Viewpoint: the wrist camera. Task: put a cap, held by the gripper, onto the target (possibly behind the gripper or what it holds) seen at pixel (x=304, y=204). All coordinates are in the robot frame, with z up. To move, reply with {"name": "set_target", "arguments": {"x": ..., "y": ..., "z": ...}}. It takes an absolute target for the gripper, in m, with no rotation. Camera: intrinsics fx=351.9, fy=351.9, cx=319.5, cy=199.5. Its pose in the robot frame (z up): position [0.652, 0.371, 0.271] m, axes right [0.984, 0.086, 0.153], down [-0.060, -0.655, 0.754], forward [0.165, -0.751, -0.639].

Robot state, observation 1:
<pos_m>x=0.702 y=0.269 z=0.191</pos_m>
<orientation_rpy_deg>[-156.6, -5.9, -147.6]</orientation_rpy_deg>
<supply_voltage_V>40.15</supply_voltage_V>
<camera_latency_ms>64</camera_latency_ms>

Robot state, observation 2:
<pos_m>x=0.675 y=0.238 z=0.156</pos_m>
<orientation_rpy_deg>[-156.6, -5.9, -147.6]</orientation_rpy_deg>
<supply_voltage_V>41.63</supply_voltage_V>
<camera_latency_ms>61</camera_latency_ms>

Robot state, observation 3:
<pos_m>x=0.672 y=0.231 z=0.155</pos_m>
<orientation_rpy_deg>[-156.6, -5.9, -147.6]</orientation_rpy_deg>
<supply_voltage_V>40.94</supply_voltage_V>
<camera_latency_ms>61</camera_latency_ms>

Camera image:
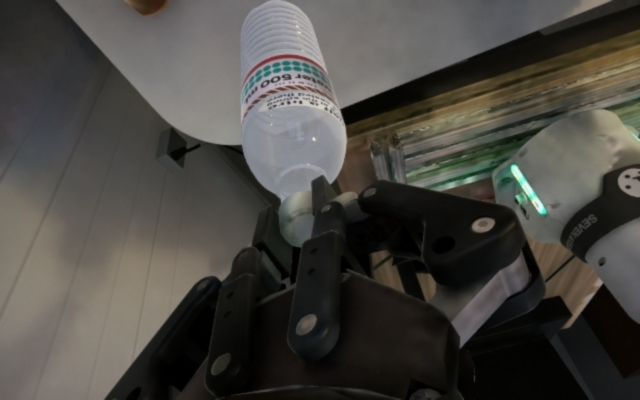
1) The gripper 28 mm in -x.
{"name": "set_target", "arguments": {"x": 0.644, "y": 0.231, "z": 0.155}}
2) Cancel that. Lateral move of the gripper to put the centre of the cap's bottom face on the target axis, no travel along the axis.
{"name": "set_target", "arguments": {"x": 0.672, "y": 0.233, "z": 0.155}}
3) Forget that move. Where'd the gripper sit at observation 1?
x=0.702 y=0.269 z=0.191
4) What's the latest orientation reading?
[-156.6, -5.9, -147.6]
